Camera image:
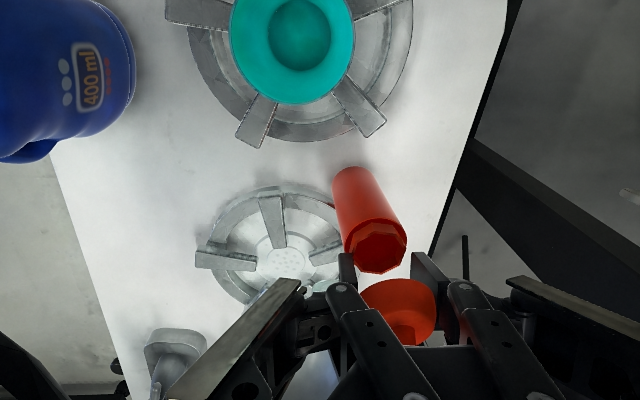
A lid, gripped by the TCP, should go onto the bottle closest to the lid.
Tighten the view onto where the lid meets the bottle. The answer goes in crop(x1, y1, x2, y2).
crop(290, 180, 460, 350)
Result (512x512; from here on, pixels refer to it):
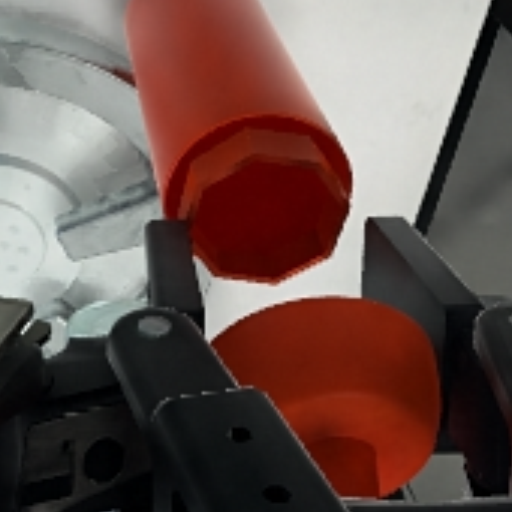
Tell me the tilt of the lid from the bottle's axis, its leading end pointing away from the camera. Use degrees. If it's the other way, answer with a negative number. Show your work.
If it were straight, the lid would be seen about 49° from end-on
It's seen about 55° from end-on
Its tail end leans 55 - 49 = 6° farther from the camera, so its leading end points closer to the camera
=> -6
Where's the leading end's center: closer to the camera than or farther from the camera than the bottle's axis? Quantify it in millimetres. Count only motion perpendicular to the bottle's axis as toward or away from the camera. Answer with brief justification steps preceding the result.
Leading end at [310, 376], bottle at [265, 222]
Gap along the axis ≈ 31.1 mm
Pushed straight on, it lands at [270, 237]
Its miss has a component of 15.8 px farther from the camera
Scale that way ≈ 4.46 px/mm
Offset = 15.8 / 4.46 = 3.5 mm
=> Farther, 3.5 mm
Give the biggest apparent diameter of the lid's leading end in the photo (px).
246 px
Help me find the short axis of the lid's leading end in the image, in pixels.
148 px
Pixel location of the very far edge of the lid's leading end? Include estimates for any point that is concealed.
[329, 443]
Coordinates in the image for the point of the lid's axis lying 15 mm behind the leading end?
[333, 472]
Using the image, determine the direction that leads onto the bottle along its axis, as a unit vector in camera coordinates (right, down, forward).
[-0.01, -0.49, 0.87]
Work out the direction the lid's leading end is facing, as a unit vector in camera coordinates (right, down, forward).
[-0.01, -0.57, 0.82]
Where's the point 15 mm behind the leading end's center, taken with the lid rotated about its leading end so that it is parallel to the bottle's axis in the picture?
[335, 465]
